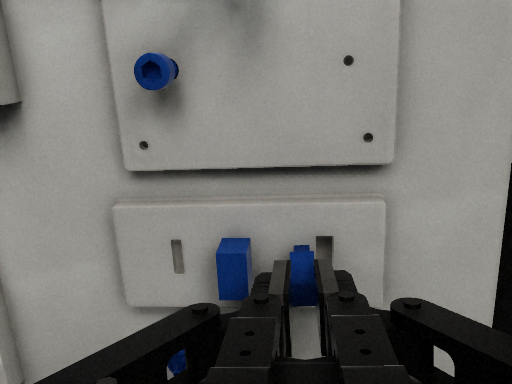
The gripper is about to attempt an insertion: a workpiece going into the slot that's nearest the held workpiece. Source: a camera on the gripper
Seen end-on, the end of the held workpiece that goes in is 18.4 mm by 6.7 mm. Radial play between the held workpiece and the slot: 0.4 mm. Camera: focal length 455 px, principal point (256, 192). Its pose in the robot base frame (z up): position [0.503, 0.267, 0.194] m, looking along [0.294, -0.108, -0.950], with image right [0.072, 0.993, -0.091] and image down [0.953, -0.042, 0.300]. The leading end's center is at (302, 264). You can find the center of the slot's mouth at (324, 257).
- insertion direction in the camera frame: [0.09, -0.30, 0.95]
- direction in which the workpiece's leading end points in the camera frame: [0.08, -0.29, 0.95]

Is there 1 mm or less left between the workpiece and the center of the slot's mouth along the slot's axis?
yes
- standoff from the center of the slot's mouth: 0 mm
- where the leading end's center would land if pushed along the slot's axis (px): (302, 264)

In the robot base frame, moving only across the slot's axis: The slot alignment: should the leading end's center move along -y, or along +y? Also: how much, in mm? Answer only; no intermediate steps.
+y, 10 mm

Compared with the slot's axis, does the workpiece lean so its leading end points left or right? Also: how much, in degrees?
left, 1°

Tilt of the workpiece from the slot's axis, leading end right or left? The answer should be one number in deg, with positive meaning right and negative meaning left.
-1

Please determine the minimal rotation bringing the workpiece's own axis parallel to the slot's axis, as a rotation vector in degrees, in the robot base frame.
[1, 0, 0]

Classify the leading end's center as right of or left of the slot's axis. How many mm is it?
left, 10 mm

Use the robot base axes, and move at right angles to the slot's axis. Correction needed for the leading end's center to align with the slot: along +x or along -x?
-x

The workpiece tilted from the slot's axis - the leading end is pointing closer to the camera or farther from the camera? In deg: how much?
0°

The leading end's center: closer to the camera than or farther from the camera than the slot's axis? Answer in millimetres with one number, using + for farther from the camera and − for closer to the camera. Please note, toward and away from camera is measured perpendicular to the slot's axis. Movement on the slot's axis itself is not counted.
3

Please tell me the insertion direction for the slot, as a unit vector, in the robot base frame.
[0.00, 0.00, -1.00]
